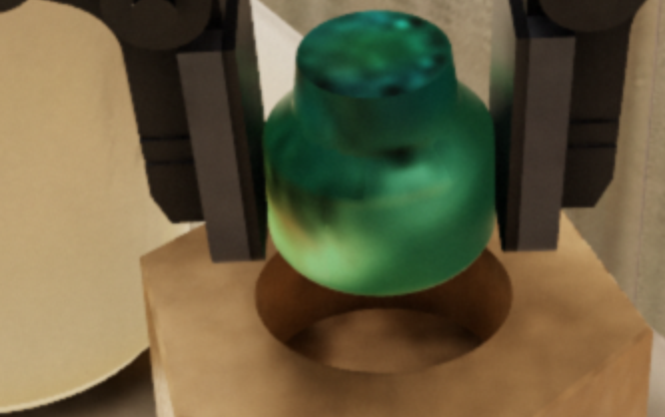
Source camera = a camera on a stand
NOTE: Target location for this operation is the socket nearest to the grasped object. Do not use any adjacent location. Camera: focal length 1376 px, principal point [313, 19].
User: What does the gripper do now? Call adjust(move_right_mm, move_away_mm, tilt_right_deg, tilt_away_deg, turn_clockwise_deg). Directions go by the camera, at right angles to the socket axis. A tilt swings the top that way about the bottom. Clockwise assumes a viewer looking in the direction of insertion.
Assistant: adjust(-0.1, -1.9, 2, 8, 0)
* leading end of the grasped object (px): [382, 218]
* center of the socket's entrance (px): [382, 288]
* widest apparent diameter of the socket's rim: 257 px
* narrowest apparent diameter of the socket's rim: 153 px
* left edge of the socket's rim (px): [254, 290]
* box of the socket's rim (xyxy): [254, 218, 511, 372]
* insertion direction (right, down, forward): [0.04, 0.91, 0.42]
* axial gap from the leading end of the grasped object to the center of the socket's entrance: 10.4 mm
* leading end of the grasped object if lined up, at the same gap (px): [381, 226]
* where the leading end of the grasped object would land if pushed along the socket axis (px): [383, 281]
